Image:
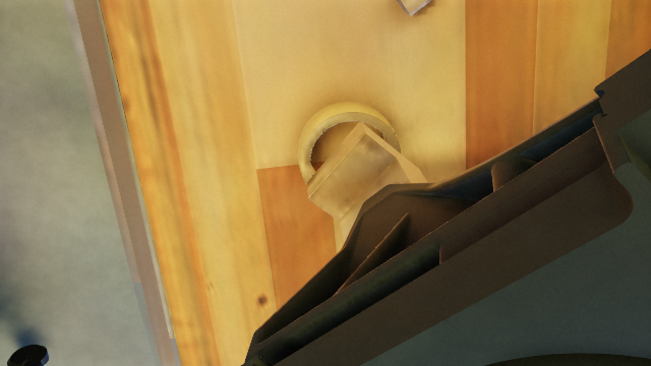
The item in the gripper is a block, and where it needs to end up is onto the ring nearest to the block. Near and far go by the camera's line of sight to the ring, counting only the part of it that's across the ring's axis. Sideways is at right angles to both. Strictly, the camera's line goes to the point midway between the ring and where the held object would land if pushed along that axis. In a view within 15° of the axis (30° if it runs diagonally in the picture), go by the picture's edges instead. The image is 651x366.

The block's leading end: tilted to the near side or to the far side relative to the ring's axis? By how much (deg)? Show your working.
Leading end at [363, 176]
10 mm back along its center line: [366, 186]
If it were straight, that would be at [367, 186]
The difference has a component of 0.5 px to the near side
At about 2.65 px/mm, that's 0.5 / 2.65 = 0.2 mm
Its back end leans asin(0.2 / 10) = 1° that way, so its leading end points to the far side
So: Far side, 1°

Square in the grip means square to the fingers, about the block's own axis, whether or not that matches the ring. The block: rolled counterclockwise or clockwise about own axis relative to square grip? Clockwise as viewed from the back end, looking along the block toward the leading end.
Counterclockwise

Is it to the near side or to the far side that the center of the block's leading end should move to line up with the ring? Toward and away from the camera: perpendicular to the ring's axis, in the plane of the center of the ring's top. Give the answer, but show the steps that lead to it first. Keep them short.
Leading end at [363, 176], ring at [351, 161]
Gap along the axis ≈ 23.3 mm
Pushed straight on, it lands at [354, 154]
Its miss has a component of 5.0 px to the near side
Scale that way ≈ 2.36 px/mm
Offset = 5.0 / 2.36 = 2.1 mm
So: Far side

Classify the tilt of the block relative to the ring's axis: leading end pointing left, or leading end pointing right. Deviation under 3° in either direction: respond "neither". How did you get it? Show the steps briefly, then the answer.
Leading end at [363, 176]
10 mm back along its center line: [366, 186]
If it were straight, that would be at [367, 186]
The difference has a component of 0.3 px left
At about 2.91 px/mm, that's 0.3 / 2.91 = 0.1 mm
Its back end leans asin(0.1 / 10) = 1° that way, so its leading end points right
So: neither

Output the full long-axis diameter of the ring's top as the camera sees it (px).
103 px

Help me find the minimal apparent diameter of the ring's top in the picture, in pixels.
95 px

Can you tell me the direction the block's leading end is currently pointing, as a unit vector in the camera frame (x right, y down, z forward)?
[-0.07, -0.36, 0.93]
